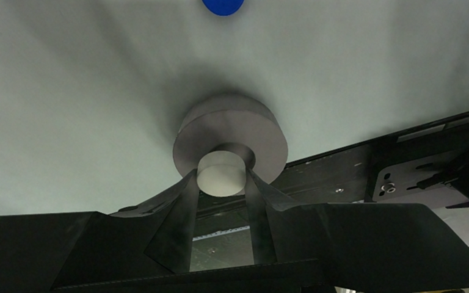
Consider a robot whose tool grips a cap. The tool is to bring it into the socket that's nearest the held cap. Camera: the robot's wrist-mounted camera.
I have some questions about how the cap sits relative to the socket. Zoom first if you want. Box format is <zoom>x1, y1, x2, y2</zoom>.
<zoom>150, 90, 290, 230</zoom>
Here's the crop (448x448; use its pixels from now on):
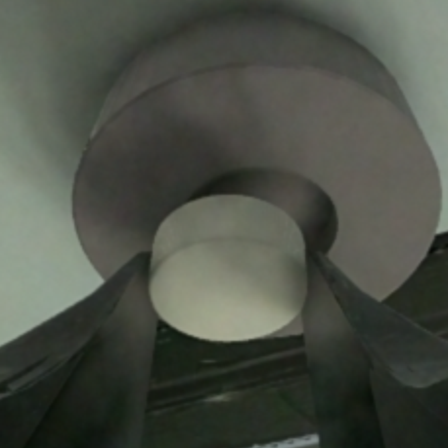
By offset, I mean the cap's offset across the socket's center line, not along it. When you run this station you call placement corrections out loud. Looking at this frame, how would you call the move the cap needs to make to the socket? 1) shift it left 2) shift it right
2
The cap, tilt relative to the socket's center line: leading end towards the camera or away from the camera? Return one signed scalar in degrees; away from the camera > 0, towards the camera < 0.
0
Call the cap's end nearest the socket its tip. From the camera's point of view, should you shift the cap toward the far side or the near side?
The near side
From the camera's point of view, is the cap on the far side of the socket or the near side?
The far side
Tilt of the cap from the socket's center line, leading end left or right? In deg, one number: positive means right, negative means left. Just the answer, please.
0
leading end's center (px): x=229, y=251
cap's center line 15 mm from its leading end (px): x=228, y=292
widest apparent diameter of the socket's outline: 159 px
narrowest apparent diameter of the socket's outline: 116 px
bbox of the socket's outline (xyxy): [179, 166, 337, 282]
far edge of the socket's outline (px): x=257, y=283
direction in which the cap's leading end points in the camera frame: [-0.04, -0.61, 0.79]
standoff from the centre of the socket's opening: 7.1 mm
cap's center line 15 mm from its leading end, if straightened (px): x=228, y=292
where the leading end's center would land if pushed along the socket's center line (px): x=230, y=234
